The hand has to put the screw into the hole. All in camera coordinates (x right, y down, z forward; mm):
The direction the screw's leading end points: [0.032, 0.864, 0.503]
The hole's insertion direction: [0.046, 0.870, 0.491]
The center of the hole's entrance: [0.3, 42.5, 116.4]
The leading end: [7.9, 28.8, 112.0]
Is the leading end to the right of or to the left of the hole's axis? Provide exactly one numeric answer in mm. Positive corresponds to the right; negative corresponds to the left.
+8.2

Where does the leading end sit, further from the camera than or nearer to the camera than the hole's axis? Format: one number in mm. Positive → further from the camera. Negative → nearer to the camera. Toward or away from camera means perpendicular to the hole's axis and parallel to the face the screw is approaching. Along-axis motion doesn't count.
+3.0

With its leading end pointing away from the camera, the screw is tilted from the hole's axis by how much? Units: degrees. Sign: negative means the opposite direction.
+0.8

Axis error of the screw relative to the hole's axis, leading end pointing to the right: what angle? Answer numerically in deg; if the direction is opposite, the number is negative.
-0.8
